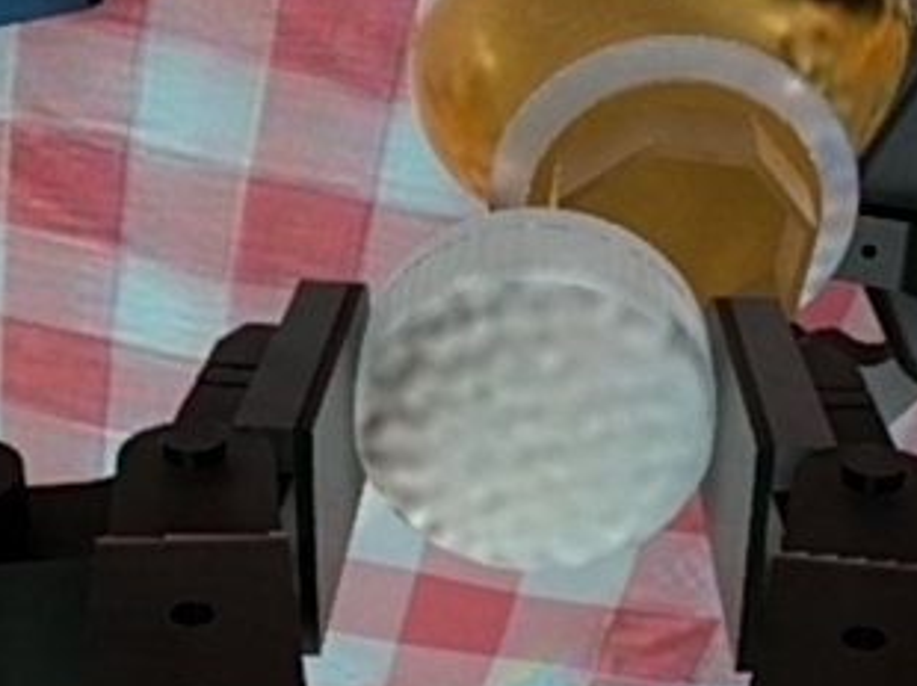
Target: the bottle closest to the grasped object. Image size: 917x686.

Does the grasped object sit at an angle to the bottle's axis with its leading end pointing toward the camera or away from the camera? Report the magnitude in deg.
7.6 deg away

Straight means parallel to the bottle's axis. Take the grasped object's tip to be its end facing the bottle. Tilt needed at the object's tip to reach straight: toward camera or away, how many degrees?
Toward, 7.6°

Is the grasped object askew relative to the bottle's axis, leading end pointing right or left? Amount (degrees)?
0.7 deg left

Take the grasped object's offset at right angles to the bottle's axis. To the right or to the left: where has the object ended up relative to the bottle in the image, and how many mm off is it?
To the left, 15 mm

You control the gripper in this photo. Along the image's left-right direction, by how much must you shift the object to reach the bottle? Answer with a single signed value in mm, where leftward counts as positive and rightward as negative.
-15 mm

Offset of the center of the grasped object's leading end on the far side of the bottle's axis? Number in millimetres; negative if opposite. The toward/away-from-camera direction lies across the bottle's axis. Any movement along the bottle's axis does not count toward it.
5

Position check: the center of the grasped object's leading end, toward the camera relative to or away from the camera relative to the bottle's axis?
Away
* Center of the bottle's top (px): (679, 262)
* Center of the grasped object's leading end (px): (536, 363)
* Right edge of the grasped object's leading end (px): (709, 357)
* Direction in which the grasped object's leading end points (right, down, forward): [-0.02, -0.30, 0.95]
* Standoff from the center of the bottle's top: 11 mm
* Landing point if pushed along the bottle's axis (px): (538, 303)
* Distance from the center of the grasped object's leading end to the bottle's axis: 16 mm
